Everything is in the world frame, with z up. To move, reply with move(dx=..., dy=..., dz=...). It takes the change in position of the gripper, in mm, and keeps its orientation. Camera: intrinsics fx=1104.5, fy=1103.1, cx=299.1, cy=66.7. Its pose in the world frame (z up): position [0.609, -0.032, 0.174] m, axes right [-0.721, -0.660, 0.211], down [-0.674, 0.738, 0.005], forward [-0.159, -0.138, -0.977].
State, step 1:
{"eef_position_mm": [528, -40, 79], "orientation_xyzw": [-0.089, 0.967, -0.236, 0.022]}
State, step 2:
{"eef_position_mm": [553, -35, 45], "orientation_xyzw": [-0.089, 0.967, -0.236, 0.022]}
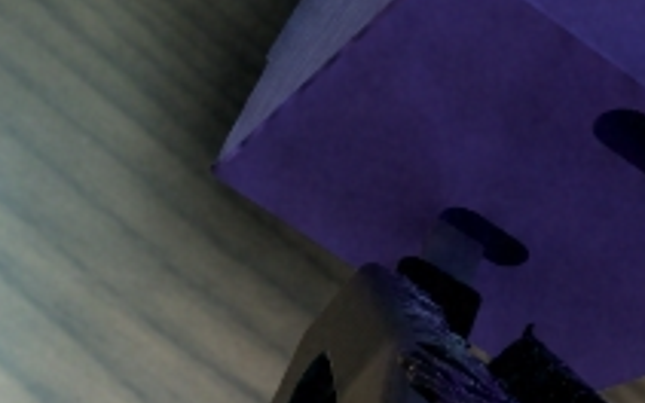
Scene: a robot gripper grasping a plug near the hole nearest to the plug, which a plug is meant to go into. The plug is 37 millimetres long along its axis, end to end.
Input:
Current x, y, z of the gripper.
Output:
[553, -35, 45]
